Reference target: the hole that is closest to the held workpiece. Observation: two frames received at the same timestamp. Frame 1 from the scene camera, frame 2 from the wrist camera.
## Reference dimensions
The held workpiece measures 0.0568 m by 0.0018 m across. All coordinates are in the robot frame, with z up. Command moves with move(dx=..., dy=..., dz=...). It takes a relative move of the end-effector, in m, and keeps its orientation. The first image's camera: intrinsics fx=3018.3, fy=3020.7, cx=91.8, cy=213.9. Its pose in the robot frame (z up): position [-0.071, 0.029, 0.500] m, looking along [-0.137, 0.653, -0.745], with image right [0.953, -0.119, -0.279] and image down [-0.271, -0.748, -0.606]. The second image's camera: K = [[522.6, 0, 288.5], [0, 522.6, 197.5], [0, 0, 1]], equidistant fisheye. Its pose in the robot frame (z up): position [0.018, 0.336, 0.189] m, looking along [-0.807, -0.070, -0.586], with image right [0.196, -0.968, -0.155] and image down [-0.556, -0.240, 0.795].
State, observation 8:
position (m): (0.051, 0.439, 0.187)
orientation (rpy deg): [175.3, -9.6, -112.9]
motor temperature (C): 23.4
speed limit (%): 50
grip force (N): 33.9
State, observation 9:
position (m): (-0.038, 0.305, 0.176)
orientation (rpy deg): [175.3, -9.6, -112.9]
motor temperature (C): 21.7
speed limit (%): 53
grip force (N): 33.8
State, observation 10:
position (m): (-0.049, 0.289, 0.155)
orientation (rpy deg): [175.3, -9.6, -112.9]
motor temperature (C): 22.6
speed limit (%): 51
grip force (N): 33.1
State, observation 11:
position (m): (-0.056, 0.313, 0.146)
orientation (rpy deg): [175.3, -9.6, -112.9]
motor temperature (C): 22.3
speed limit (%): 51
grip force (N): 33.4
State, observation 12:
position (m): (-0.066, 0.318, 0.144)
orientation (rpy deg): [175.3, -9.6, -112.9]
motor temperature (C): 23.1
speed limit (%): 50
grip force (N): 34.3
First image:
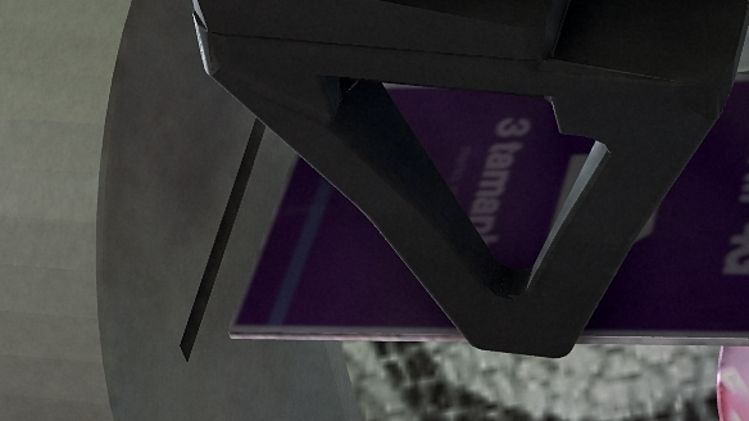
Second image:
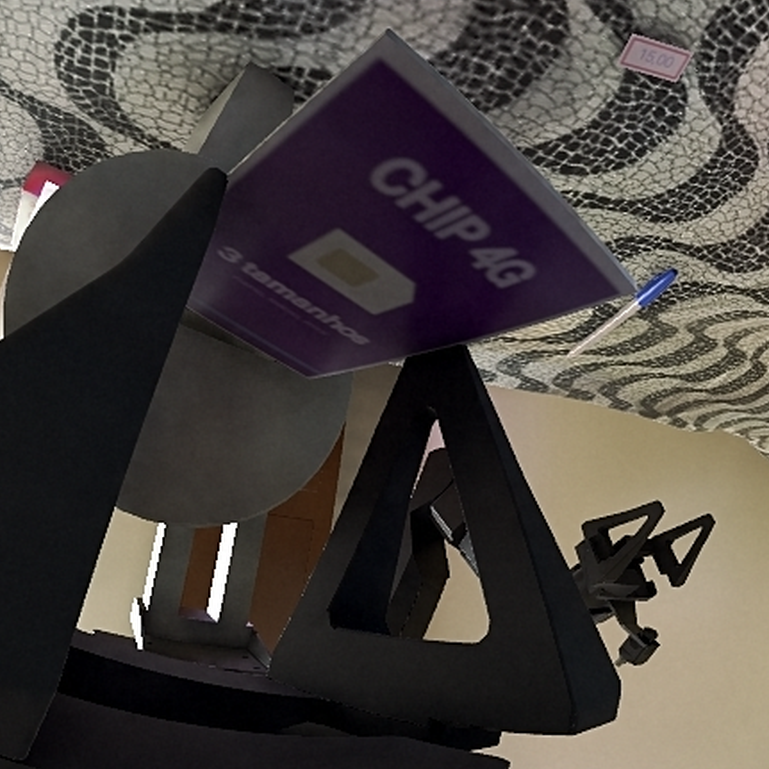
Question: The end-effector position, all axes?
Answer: (-0.066, 0.318, 0.144)
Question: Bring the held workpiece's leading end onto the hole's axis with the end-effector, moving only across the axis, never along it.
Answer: move(dx=0.001, dy=0.002, dz=-0.001)
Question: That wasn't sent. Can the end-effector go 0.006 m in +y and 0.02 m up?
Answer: move(dx=0.000, dy=0.006, dz=0.020)
